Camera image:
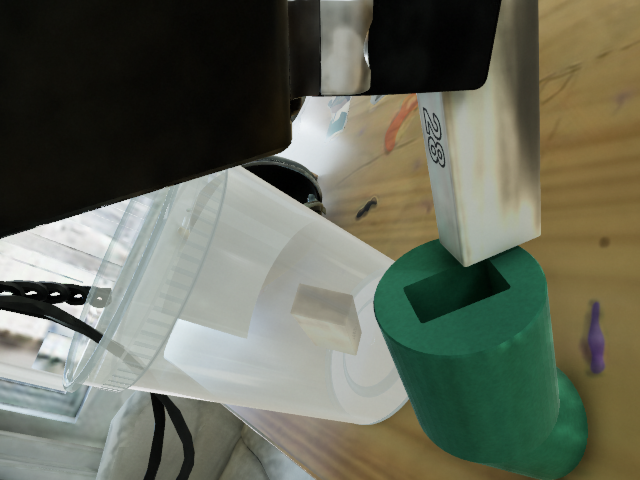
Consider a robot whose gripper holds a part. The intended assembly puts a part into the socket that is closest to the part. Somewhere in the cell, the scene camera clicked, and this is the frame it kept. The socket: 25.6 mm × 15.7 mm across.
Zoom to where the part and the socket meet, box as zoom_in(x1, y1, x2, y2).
zoom_in(320, 30, 640, 350)
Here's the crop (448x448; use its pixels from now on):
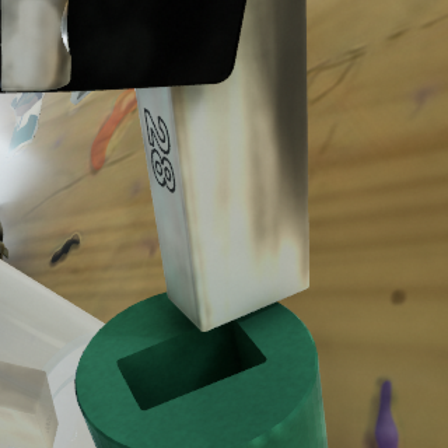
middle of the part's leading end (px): (236, 293)
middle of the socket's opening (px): (187, 360)
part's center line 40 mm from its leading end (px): (221, 114)
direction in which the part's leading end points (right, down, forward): [0.26, 0.79, 0.55]
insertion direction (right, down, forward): [0.34, 0.76, 0.56]
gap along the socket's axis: 1.3 mm
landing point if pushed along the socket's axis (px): (237, 298)
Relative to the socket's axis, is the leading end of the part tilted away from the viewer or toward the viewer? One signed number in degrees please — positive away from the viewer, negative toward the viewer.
-2
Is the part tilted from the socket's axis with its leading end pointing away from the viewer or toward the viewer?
toward
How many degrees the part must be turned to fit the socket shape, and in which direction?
7° clockwise
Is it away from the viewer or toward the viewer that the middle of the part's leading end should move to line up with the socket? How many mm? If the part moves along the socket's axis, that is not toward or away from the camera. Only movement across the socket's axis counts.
toward, 15.6 mm
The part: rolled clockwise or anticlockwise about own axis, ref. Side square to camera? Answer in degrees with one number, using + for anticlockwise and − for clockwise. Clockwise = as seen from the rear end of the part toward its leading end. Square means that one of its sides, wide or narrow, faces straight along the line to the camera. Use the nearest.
+30
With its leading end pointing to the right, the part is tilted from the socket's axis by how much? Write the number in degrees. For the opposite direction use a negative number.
-5
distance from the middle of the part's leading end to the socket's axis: 19.8 mm
